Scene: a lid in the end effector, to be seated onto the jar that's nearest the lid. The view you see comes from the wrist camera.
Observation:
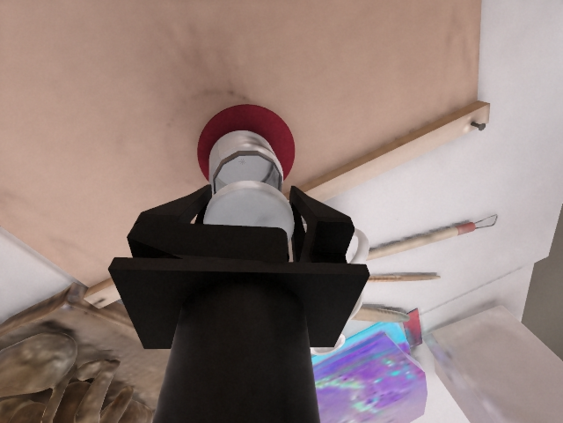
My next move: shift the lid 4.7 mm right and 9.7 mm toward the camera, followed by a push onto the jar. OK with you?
No. Swing the lid's rear end 8° right and 3° away from the camera, pivoting on its leading end. Then make that move, and guide it straight on.
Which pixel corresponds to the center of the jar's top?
x=248, y=186
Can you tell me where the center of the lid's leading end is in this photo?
x=249, y=220
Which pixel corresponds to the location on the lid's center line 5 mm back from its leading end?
x=249, y=224
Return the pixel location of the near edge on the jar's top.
x=241, y=153
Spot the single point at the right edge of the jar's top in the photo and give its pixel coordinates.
x=282, y=179
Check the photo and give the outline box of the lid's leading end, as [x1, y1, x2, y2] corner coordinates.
[205, 180, 293, 253]
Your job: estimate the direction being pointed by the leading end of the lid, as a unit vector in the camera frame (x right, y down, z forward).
[-0.07, -0.52, 0.85]
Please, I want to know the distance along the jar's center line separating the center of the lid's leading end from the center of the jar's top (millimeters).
30.1 mm
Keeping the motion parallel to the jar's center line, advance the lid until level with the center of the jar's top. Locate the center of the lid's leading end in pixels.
x=245, y=198
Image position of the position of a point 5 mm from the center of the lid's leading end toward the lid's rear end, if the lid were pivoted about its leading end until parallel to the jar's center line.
x=250, y=224
